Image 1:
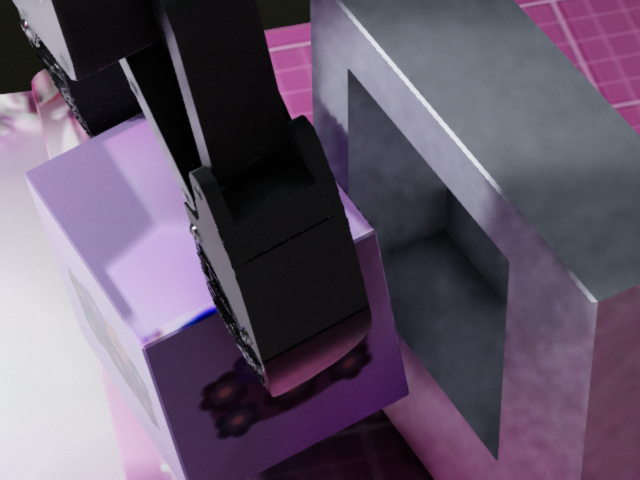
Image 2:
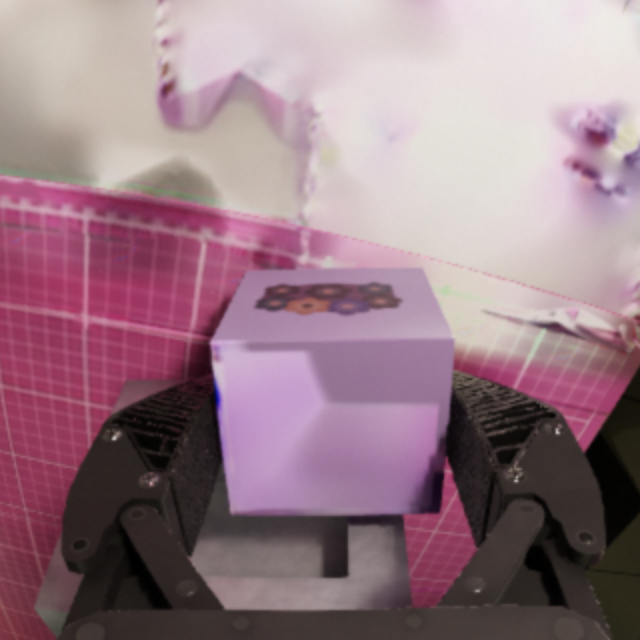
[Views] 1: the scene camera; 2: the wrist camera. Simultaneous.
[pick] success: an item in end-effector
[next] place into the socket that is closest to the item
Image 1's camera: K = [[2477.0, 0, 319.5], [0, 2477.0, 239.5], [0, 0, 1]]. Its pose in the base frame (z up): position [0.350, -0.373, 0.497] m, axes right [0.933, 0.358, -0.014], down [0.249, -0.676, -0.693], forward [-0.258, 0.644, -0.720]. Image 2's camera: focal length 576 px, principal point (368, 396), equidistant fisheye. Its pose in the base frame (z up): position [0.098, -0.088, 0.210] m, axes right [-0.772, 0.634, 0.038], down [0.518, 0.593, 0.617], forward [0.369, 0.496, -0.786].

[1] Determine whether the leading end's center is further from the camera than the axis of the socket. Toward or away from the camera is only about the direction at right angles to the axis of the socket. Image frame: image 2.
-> Yes
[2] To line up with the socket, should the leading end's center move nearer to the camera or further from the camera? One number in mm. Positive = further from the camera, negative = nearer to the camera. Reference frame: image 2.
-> -7.2
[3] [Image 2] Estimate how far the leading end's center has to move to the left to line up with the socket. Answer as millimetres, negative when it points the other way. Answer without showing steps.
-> 33.3
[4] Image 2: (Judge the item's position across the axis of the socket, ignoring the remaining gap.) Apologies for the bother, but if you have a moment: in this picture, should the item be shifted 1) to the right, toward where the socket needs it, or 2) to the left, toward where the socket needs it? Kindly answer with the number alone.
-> 2
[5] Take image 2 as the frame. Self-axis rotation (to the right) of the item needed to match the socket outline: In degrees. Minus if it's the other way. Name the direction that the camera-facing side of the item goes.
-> 0
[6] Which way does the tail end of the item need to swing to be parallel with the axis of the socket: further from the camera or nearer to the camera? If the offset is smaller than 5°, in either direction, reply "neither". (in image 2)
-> Nearer
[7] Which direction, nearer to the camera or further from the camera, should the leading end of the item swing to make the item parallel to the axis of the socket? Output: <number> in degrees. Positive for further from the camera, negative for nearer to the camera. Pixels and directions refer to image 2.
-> 9
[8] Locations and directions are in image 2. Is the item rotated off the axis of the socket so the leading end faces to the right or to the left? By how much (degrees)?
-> Left, 1°
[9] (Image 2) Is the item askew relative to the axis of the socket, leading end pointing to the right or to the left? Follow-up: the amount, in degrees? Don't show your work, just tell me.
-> Left, 1°
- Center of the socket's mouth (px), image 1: (423, 265)
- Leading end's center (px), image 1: (329, 226)
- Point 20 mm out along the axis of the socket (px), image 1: (348, 296)
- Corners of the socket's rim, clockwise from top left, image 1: (347, 66), (509, 261), (497, 462), (349, 268)
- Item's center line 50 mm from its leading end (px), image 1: (150, 321)
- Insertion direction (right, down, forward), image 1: [0.88, -0.35, 0.32]
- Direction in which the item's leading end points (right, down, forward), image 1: [0.86, -0.46, 0.21]
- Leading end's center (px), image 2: (335, 458)
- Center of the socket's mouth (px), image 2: (246, 497)
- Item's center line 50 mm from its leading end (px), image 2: (331, 329)
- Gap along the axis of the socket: 7.8 mm
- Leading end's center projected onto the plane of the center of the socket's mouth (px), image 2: (335, 473)
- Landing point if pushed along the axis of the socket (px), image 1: (356, 215)
